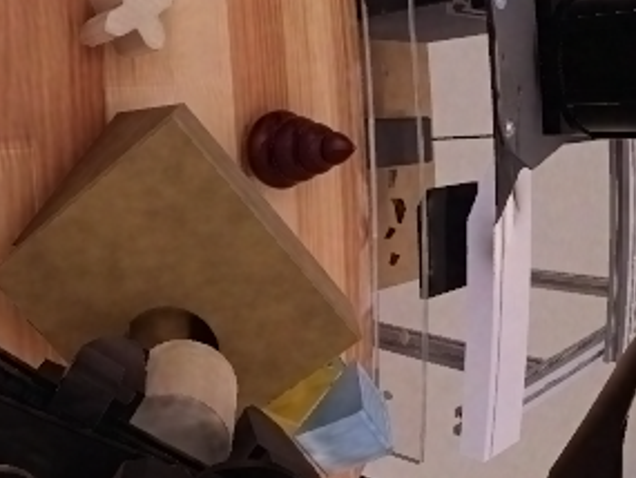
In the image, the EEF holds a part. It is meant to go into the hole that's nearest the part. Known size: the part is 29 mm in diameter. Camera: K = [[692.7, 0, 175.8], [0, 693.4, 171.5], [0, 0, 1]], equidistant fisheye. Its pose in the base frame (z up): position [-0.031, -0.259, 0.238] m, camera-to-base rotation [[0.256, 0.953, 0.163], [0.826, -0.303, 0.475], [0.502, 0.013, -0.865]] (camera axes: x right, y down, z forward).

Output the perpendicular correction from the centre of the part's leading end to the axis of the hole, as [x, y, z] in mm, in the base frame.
[-1.3, -5.5, -4.4]

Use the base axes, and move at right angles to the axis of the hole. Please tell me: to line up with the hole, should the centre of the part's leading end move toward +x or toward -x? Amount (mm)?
-x, 1 mm

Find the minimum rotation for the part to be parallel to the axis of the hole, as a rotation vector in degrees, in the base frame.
[0, 0, 0]

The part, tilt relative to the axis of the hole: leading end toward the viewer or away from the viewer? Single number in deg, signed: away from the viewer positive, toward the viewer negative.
-1

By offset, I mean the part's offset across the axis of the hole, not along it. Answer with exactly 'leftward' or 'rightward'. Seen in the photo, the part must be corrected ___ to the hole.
leftward

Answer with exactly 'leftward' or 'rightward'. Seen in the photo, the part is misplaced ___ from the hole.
rightward

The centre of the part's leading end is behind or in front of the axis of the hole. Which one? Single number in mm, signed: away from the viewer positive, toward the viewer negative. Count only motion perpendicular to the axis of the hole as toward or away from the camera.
-2

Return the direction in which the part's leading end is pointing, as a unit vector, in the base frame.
[-0.01, 0.63, -0.78]

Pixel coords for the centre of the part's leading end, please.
[185, 384]

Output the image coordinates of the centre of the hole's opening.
[169, 352]

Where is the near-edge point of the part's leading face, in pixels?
[197, 340]

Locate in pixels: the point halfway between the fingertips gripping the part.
[177, 408]

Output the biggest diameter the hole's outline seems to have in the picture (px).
99 px

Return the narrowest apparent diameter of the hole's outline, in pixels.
87 px

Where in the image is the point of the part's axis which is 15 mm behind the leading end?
[178, 412]

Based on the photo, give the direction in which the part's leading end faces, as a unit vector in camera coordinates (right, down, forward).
[0.12, -0.21, 0.97]

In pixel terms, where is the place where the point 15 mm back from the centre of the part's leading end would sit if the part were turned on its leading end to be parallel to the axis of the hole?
[179, 411]

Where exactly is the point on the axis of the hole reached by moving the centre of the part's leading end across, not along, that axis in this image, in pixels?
[160, 384]

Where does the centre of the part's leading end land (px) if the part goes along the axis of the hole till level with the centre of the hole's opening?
[192, 351]

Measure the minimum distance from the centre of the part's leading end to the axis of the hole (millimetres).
7 mm
